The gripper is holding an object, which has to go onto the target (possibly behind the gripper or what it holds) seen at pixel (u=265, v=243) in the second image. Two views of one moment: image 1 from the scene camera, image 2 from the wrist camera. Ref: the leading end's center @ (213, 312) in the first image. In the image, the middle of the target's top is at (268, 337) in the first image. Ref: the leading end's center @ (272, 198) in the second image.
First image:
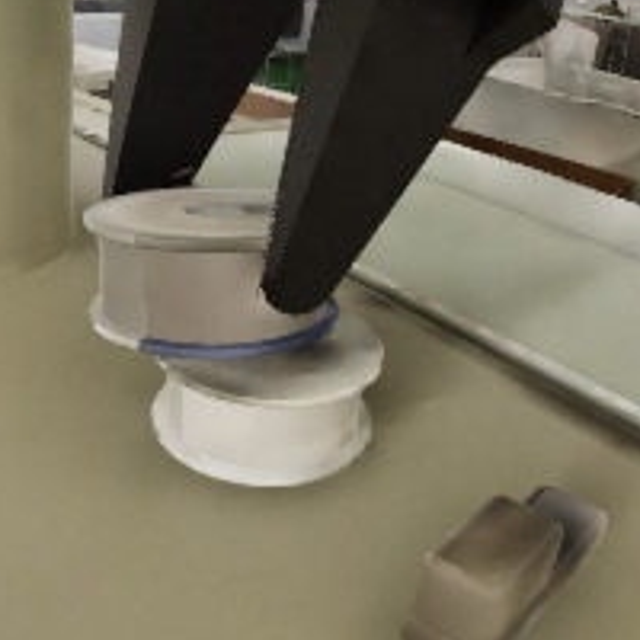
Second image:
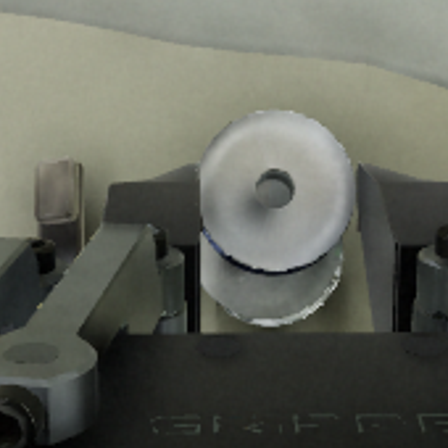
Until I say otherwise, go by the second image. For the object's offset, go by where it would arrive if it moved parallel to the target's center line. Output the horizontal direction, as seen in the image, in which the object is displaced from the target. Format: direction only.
right
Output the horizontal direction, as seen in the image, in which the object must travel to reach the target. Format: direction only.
left
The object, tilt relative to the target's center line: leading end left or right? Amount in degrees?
left, 6°
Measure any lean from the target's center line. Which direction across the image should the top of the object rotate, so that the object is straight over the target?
Left
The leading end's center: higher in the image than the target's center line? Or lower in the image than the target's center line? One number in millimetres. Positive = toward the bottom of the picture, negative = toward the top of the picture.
-6.8
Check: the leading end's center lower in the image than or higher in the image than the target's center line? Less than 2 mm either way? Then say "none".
higher
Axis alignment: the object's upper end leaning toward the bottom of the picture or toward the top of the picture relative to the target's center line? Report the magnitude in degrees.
down, 2°
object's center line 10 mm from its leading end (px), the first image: (214, 216)
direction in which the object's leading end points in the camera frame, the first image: [-0.03, 0.95, 0.30]
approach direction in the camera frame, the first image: [-0.08, 0.91, 0.40]
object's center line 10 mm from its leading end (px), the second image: (275, 189)
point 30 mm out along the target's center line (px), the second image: (252, 213)
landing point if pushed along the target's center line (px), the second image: (273, 202)
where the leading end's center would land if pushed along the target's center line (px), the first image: (212, 348)
